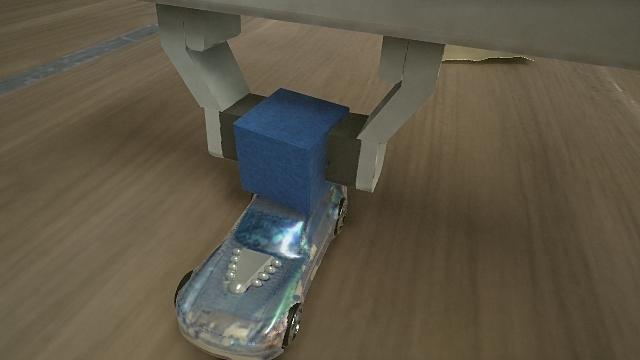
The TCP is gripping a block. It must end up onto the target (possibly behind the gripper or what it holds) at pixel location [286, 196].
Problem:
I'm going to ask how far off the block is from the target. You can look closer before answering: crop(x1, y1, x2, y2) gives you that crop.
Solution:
crop(180, 70, 380, 270)
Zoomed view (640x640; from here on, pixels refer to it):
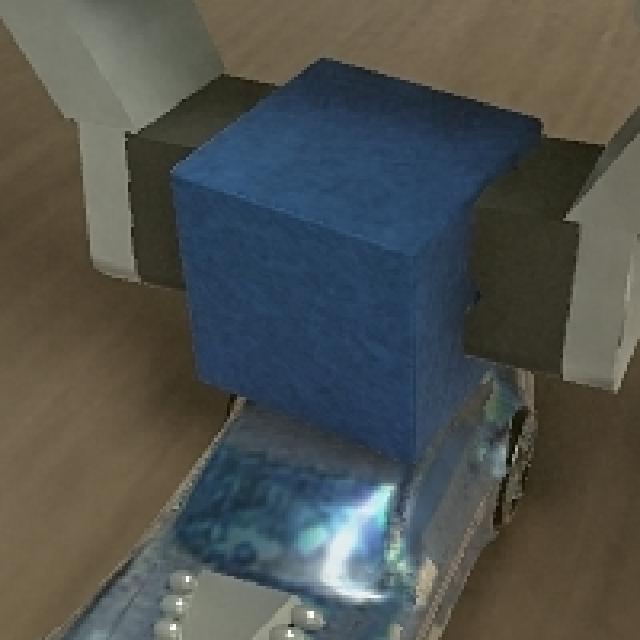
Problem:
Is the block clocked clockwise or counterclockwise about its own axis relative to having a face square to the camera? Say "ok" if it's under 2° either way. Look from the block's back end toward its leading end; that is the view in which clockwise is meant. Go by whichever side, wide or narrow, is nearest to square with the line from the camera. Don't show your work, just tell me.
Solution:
Clockwise
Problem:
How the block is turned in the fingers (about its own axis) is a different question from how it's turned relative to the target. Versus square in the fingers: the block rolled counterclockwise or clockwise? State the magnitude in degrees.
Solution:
Clockwise, 10°
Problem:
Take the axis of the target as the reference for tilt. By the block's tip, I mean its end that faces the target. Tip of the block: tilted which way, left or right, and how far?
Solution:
2° to the right
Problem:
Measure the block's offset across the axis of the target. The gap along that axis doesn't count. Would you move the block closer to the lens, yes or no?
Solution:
Yes
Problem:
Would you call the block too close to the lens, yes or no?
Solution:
No
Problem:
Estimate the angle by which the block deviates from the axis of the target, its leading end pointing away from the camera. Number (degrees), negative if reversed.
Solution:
5
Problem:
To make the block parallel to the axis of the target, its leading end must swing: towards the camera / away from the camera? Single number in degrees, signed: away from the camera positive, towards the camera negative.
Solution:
-5
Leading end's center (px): [367, 351]
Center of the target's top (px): [340, 403]
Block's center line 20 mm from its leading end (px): [363, 187]
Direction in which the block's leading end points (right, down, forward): [-0.02, 0.76, 0.65]
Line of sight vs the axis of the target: 52°
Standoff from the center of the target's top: 2.0 mm
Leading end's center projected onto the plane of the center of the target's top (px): [367, 367]
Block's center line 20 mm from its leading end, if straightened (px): [371, 178]
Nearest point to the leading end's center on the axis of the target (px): [340, 387]
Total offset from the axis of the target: 6.8 mm
